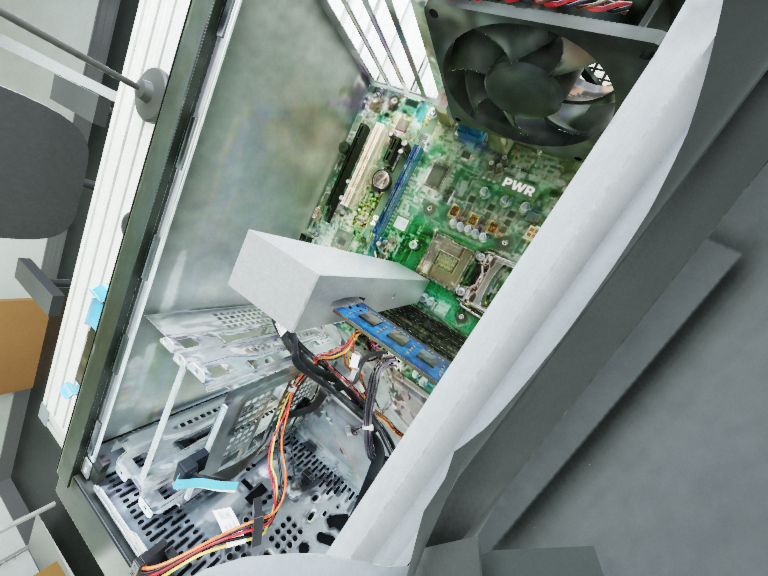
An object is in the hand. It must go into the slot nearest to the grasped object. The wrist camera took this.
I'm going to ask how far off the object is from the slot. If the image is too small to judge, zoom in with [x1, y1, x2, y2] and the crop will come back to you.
[280, 260, 470, 450]
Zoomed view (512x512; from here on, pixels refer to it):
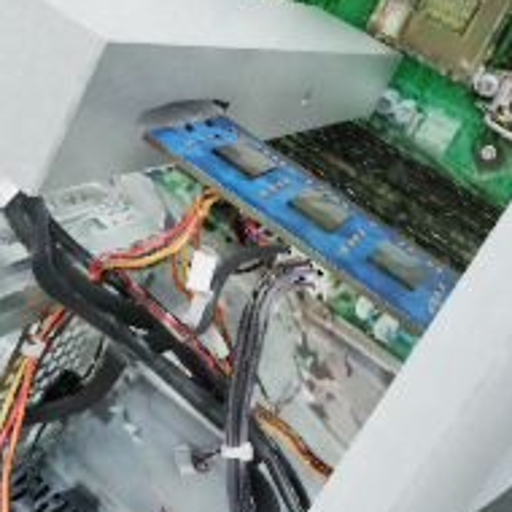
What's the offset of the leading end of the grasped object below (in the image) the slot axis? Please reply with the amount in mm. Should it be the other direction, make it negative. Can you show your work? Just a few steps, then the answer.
Leading end at x=187, y=125, slot at x=187, y=111
Gap along the axis ≈ 1.5 mm
Pushed straight in, it lands at x=181, y=121
Its miss has a component of 11.9 px down in the image
Scale that way ≈ 5.76 px/mm
Offset = 11.9 / 5.76 = 2.1 mm
=> 2.1
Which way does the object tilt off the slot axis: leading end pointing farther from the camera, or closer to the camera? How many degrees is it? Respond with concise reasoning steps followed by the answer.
If it were straight, the object would be seen about 68° from end-on
It's seen about 70° from end-on
Its tail end leans 70 - 68 = 2° farther from the camera, so its leading end points closer to the camera
=> 2° closer
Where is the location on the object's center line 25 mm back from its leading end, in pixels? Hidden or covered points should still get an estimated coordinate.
x=305, y=207
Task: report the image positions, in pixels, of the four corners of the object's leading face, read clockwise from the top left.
x=145, y=131, x=224, y=115, x=221, y=121, x=141, y=138
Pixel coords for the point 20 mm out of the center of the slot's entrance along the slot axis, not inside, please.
x=280, y=172
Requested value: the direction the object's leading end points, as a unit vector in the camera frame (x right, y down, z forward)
[-0.81, -0.52, 0.27]
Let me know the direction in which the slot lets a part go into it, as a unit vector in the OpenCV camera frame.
[-0.81, -0.49, 0.32]
